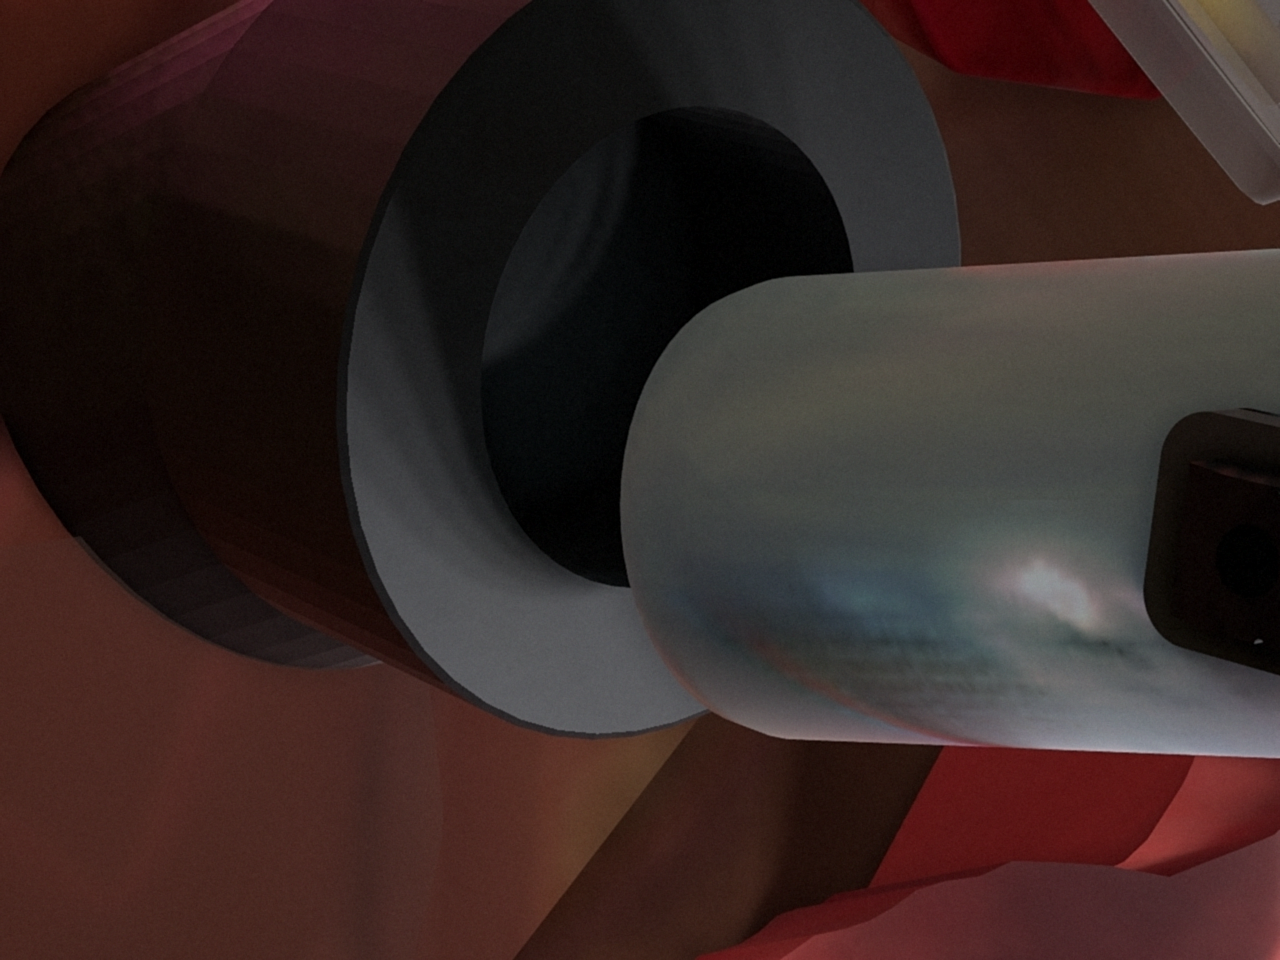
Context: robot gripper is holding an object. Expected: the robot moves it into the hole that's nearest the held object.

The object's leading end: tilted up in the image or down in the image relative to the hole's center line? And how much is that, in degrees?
15° down
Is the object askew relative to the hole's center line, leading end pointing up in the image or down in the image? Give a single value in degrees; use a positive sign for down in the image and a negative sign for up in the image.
15
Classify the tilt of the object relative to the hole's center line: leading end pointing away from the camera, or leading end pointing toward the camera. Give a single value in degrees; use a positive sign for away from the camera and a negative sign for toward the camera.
-1
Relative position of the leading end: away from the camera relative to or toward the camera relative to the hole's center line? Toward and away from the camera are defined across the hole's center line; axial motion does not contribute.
away
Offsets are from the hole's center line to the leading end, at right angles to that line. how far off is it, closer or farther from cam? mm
farther, 10 mm
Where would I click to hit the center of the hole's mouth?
[677, 350]
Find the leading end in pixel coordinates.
[767, 508]
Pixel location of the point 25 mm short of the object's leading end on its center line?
[932, 506]
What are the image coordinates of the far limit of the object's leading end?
[905, 552]
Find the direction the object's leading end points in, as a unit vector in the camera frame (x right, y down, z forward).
[-0.71, 0.01, 0.70]
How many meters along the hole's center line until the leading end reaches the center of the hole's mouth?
0.013 m
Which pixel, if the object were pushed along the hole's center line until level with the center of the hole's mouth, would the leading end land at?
[696, 482]
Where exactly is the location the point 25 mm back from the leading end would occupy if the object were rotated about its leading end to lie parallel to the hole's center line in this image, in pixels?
[917, 562]
